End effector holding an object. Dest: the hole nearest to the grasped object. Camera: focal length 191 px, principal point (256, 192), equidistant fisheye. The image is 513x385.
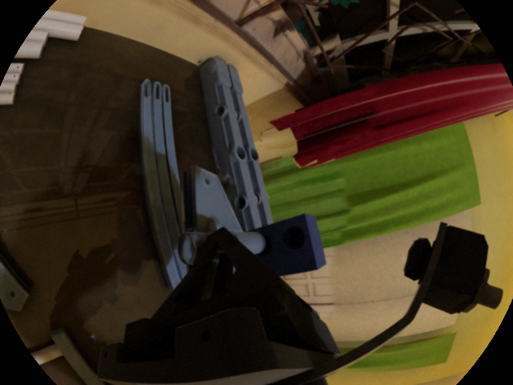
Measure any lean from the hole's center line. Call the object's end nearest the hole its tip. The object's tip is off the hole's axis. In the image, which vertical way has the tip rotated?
Up
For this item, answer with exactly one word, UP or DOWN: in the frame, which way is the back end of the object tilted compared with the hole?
DOWN
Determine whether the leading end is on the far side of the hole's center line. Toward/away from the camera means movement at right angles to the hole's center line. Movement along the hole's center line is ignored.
no
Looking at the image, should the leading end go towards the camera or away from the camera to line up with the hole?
away
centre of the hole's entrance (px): (262, 245)
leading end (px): (256, 242)
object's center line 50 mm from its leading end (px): (223, 246)
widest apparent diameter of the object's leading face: 22 px
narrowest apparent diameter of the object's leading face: 19 px
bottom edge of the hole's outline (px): (262, 256)
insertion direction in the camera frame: [0.55, 0.20, 0.81]
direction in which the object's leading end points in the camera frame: [0.54, 0.15, 0.83]
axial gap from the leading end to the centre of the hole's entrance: 16.2 mm
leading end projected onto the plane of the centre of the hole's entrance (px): (264, 242)
